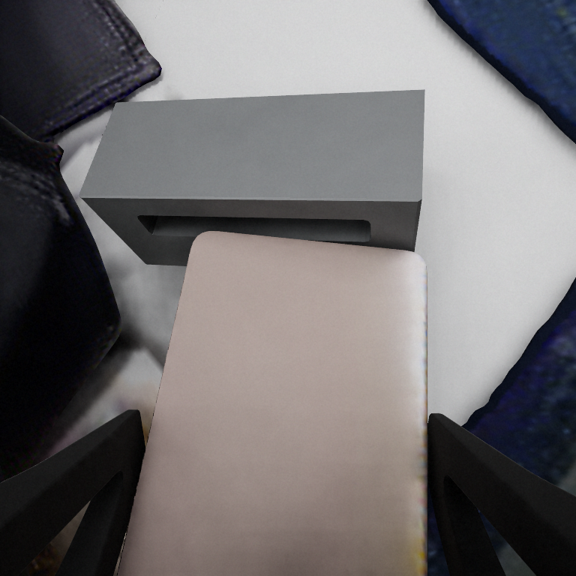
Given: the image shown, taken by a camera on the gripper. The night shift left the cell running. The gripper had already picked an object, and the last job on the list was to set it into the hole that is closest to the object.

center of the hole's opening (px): (250, 228)
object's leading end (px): (309, 245)
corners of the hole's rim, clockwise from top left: (134, 215), (370, 219), (371, 242), (151, 235)
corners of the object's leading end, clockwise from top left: (201, 226), (421, 249), (413, 264), (207, 242)
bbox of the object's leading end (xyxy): [201, 226, 421, 264]
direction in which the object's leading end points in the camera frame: [0.12, -0.92, 0.38]
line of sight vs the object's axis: 62°
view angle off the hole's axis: 60°
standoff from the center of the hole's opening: 1.5 mm
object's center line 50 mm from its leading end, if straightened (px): (286, 412)
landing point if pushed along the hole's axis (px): (310, 241)
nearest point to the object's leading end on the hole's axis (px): (249, 232)
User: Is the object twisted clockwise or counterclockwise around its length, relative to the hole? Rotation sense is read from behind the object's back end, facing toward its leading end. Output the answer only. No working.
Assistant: clockwise
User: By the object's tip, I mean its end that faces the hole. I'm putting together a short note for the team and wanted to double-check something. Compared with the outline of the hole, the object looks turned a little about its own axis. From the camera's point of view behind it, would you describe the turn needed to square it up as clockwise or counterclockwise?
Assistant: Counterclockwise
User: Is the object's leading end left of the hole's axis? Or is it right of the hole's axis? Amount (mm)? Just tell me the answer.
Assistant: right, 18.6 mm
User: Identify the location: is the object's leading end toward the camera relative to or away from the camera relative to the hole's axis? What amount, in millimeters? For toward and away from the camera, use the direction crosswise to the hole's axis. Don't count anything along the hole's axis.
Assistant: away, 1.6 mm
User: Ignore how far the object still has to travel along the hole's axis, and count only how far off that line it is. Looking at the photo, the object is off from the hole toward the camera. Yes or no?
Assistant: No
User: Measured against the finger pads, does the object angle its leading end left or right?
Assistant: right
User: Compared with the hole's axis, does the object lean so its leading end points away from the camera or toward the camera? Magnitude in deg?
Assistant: toward, 1°
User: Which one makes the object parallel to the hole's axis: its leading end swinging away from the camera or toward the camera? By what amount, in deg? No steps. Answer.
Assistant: away, 1°
